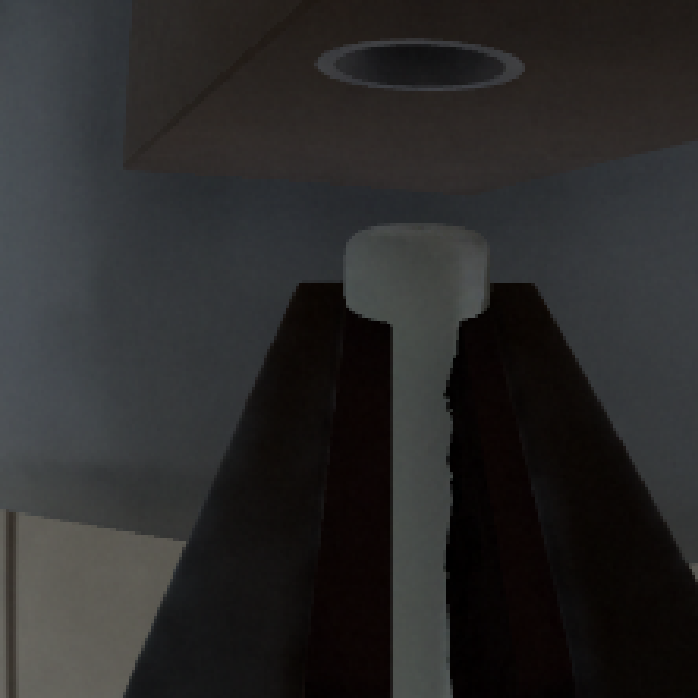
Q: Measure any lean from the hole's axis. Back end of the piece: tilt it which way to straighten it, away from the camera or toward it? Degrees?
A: Toward the camera, 12°
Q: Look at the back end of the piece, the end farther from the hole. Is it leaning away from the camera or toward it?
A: Away
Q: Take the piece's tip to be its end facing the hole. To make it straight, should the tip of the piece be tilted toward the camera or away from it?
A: The tip should be tilted 12° away from the camera.
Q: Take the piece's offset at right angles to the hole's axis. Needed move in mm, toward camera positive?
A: 2.0 mm
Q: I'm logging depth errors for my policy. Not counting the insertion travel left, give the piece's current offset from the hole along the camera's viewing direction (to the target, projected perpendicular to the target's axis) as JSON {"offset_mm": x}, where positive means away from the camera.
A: {"offset_mm": 2.0}
